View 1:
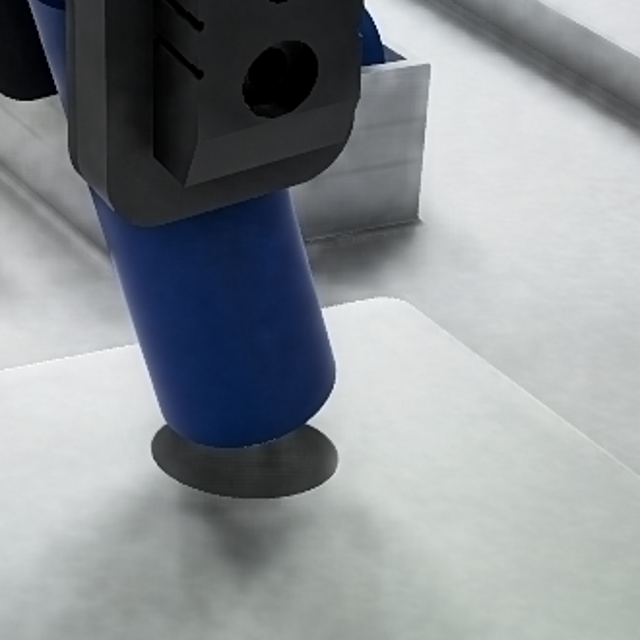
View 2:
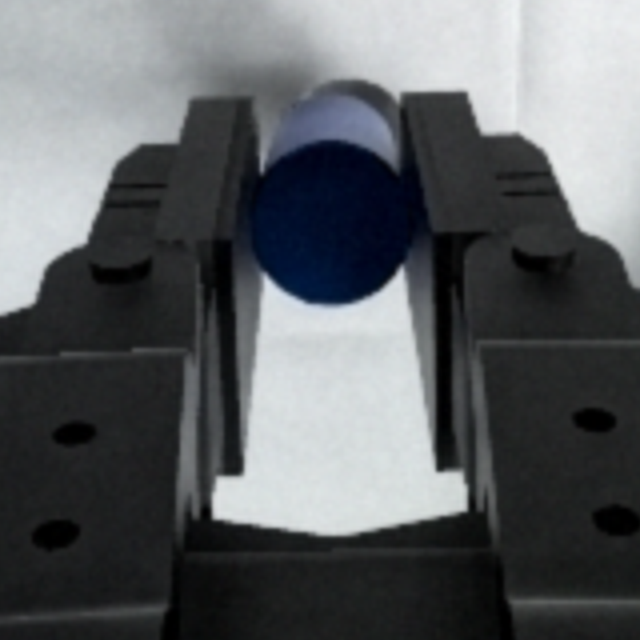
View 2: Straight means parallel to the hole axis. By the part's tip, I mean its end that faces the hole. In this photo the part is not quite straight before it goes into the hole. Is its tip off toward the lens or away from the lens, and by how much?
Away from the lens, 22.3°

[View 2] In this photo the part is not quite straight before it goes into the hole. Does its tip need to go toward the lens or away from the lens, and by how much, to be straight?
Toward the lens, 22.3°

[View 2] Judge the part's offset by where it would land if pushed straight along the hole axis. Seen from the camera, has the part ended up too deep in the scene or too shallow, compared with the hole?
Too shallow

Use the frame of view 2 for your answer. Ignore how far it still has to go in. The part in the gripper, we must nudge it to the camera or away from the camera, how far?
Away from the camera, 2.1 mm.

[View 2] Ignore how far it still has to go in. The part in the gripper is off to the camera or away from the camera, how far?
To the camera, 2.1 mm.

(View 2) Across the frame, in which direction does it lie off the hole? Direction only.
left

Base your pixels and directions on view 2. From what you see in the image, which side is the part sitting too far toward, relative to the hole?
The left

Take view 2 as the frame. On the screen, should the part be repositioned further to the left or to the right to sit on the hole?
It should be repositioned further to the right.

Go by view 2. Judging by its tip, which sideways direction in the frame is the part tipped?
Right
